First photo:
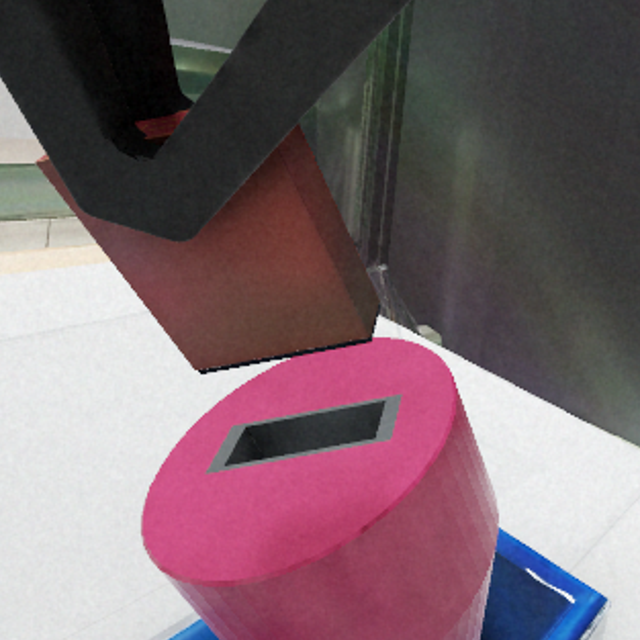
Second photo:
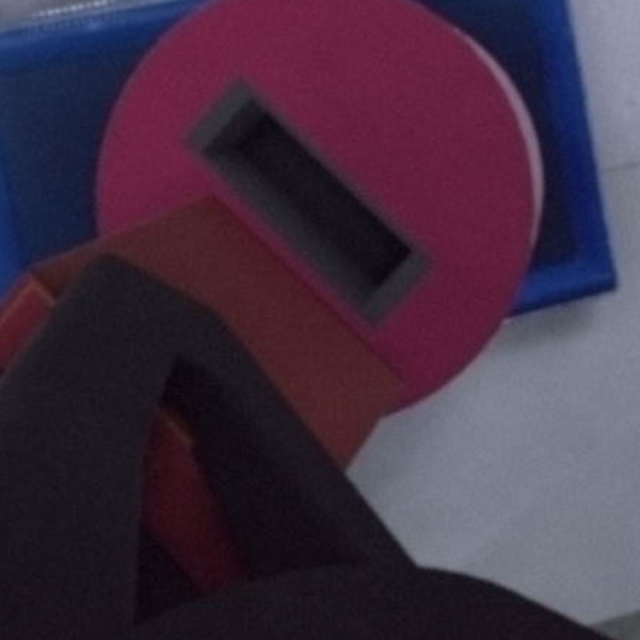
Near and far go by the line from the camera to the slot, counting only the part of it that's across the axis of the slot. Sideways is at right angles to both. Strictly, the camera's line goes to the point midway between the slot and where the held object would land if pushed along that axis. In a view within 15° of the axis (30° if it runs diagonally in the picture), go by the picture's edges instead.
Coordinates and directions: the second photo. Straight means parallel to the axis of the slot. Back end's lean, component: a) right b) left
b

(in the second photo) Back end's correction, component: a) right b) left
a

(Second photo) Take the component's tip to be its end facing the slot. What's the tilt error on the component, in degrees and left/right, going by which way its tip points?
4° right

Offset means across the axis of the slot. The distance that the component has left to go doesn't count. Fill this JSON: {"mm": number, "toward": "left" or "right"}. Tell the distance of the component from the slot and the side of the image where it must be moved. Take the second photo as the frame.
{"mm": 4, "toward": "left"}

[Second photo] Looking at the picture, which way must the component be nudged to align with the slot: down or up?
Up

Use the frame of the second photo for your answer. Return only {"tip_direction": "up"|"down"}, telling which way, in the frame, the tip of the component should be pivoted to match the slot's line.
{"tip_direction": "down"}

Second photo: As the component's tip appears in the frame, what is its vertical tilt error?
Tip tilted up
